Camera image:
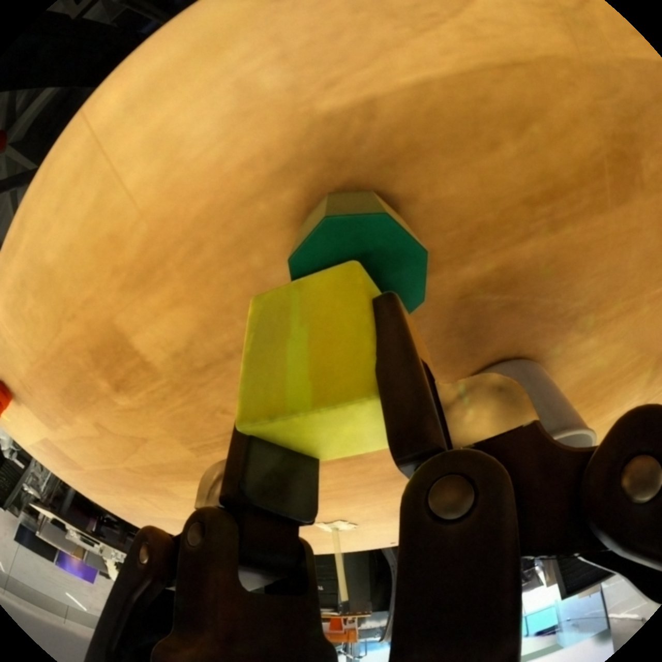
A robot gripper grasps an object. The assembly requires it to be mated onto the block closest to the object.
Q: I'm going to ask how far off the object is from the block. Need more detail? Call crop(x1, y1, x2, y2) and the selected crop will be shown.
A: crop(160, 130, 560, 530)
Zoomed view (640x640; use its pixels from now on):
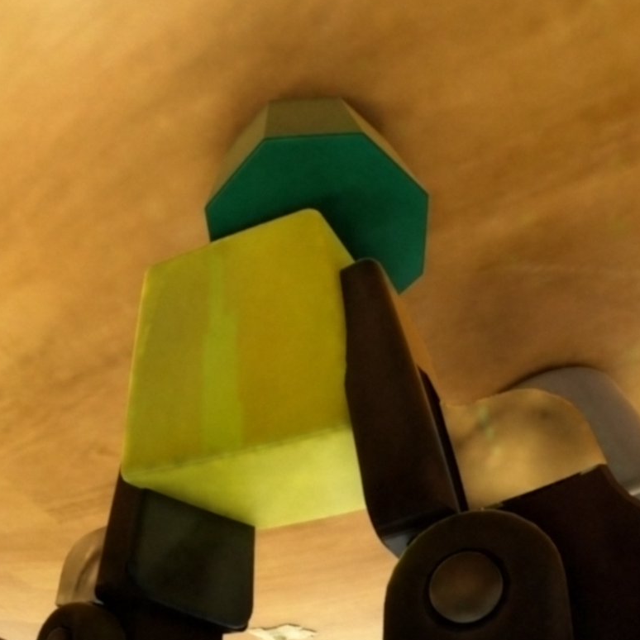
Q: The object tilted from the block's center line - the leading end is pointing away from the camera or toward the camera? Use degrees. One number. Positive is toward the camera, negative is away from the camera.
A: 14
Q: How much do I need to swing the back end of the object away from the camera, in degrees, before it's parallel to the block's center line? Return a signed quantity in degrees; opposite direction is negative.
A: -14
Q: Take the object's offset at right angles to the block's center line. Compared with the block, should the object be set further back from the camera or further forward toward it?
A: Further forward
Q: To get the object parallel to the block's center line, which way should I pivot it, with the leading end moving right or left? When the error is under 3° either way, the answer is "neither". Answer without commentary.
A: Right
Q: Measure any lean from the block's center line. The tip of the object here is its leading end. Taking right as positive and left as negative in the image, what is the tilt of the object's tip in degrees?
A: -4°
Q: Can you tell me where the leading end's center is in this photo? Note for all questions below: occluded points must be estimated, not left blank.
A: (274, 290)
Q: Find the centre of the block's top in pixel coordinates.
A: (319, 242)
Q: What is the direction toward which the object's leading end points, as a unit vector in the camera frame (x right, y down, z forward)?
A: [-0.08, -0.76, 0.64]
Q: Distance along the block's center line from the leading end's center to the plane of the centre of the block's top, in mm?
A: 6.2 mm
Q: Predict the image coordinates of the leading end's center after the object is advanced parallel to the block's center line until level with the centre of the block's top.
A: (274, 271)
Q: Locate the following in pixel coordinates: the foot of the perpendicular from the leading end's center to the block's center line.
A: (322, 260)
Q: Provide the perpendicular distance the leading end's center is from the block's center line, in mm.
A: 9.5 mm
